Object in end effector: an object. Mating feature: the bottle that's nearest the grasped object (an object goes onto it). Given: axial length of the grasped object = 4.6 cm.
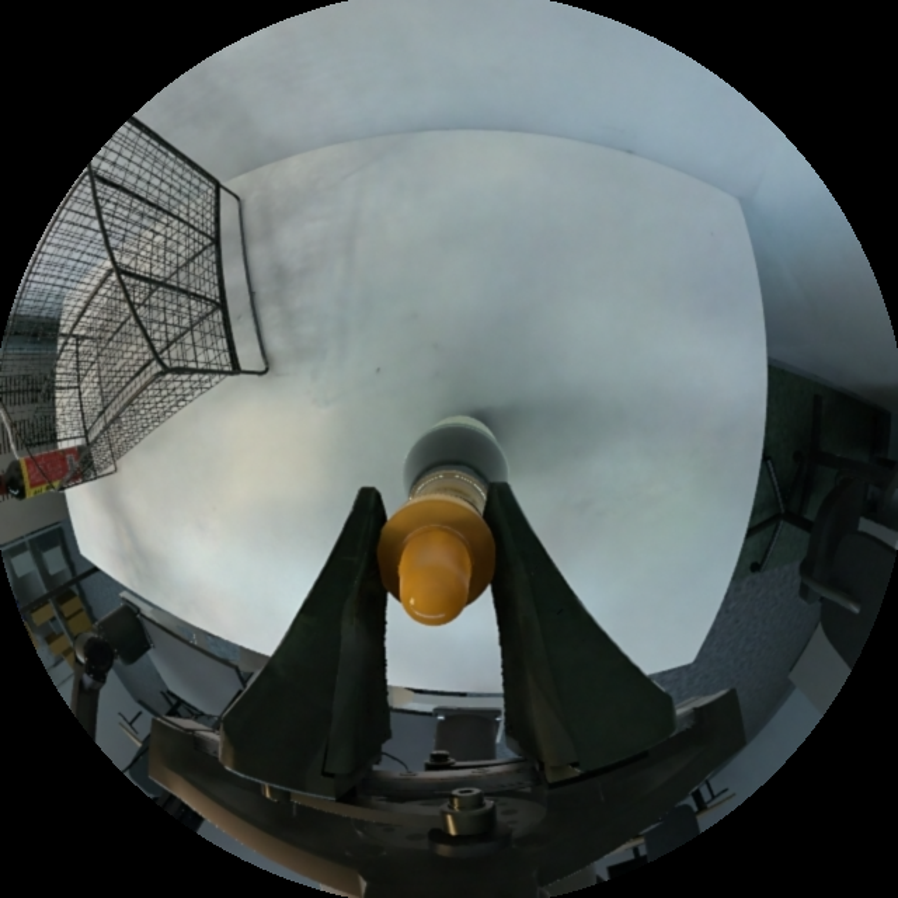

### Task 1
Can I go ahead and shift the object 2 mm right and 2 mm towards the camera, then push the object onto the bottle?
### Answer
No. Tilt the object's back end 2° left and 14° away from the camera, pivoting on its leading end. Then make that move, and guide it straight on.
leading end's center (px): [436, 543]
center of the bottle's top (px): [445, 532]
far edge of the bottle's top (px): [438, 566]
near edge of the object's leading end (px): [446, 493]
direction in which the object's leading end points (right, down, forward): [-0.02, 0.08, 1.00]
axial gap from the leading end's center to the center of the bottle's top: 5 mm
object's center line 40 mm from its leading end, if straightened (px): [415, 632]
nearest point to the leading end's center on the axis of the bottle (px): [444, 539]
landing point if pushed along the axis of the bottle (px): [438, 536]
